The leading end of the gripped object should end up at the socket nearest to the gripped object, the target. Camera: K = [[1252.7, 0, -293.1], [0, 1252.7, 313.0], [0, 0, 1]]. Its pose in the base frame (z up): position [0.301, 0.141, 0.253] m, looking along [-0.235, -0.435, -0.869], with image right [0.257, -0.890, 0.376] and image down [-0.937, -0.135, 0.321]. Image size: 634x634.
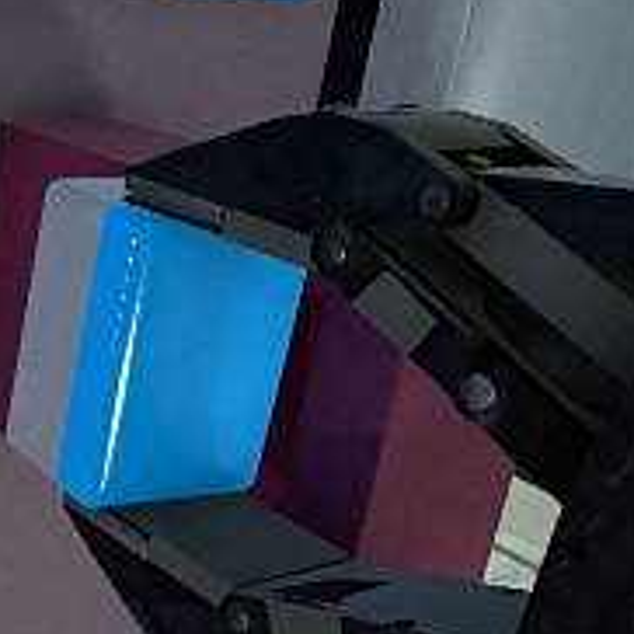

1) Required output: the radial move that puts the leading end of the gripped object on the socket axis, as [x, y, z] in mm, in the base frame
[-17.2, -3.9, -4.8]

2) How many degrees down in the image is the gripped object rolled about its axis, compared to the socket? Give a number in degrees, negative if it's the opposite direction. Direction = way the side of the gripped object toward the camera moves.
2

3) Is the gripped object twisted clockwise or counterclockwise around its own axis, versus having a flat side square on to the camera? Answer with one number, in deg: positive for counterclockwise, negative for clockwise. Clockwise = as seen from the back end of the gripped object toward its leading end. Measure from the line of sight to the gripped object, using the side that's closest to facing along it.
-24

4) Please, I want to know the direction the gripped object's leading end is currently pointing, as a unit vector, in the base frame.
[0.22, -0.97, 0.07]

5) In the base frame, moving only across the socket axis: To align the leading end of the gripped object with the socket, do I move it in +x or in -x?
-x

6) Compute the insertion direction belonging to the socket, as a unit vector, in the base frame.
[0.22, -0.97, 0.00]

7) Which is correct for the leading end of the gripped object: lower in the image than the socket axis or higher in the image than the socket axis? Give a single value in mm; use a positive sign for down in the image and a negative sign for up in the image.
-13.7

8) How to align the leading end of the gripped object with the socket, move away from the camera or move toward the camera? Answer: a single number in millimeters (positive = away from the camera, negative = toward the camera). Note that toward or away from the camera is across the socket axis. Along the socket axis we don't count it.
12.1

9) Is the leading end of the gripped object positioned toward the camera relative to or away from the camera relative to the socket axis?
toward

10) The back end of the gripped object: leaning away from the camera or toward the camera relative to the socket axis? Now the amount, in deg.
3° away

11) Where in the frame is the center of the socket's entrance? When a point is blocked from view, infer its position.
[237, 405]

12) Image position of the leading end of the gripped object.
[235, 331]

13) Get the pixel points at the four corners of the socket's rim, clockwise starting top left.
[207, 251], [326, 296], [267, 564], [161, 495]

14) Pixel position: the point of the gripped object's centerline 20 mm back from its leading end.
[143, 337]

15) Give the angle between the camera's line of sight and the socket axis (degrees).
46

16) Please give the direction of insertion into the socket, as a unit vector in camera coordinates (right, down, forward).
[0.93, -0.08, 0.37]

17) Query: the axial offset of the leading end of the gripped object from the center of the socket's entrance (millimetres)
9.3

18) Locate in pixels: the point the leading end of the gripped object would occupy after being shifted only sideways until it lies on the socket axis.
[199, 410]

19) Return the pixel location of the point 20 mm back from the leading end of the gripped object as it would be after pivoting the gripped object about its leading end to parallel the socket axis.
[147, 340]

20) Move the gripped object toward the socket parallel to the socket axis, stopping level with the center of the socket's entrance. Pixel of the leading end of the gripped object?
[274, 326]
